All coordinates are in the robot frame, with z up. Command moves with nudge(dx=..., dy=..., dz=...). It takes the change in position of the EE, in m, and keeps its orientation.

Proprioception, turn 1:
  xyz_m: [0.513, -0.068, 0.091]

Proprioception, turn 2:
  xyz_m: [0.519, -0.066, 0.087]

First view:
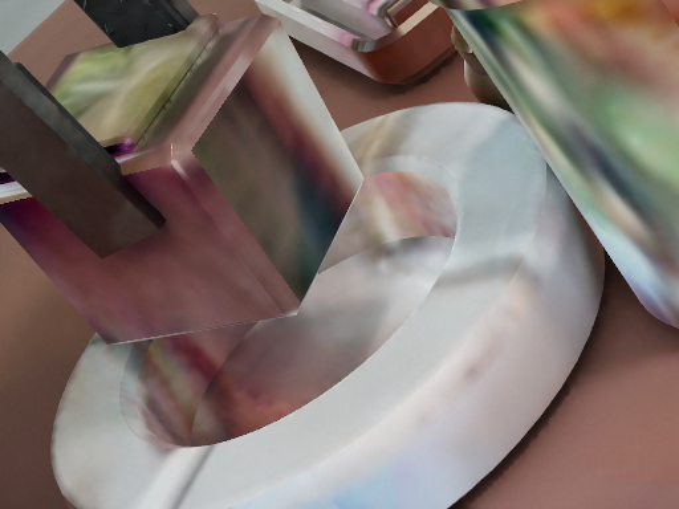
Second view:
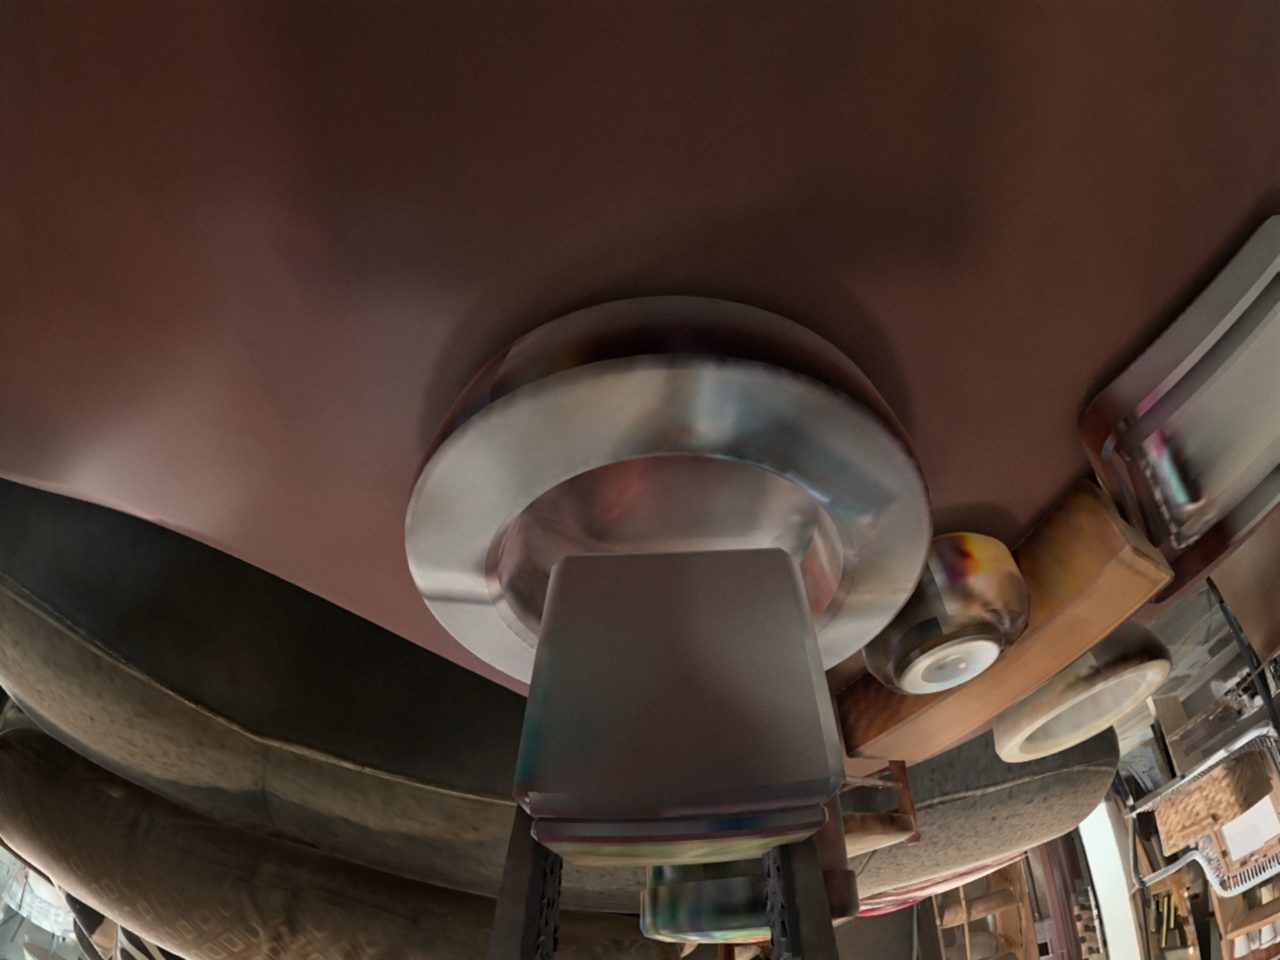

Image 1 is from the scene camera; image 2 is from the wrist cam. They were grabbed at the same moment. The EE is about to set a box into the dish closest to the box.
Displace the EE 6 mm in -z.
nudge(dx=0.000, dy=0.000, dz=-0.006)
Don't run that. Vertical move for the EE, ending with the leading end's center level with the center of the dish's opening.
nudge(dx=0.000, dy=0.000, dz=-0.012)
